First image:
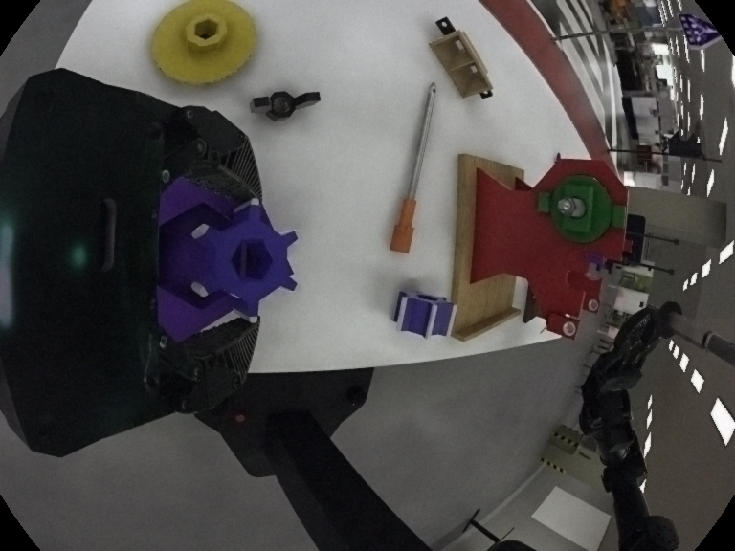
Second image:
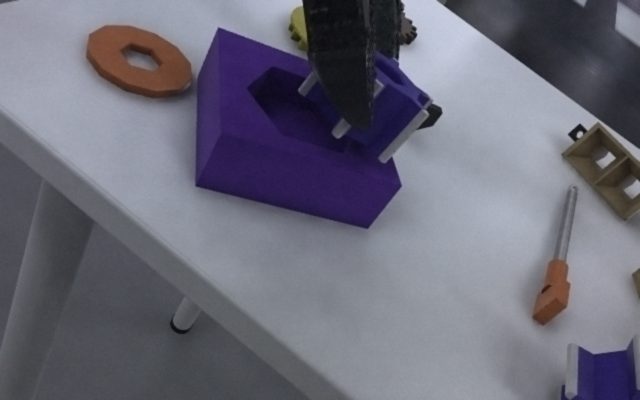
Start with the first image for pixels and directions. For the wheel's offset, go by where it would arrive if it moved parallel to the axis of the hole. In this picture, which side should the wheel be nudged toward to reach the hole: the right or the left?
It should be nudged toward the left.

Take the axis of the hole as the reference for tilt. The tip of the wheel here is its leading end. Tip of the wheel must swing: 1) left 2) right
2

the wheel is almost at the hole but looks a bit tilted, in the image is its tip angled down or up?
its tip is angled down.

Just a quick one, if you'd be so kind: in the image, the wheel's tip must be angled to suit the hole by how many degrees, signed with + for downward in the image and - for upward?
-9°

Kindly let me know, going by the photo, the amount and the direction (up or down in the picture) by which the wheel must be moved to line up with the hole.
Up, 3.8 mm
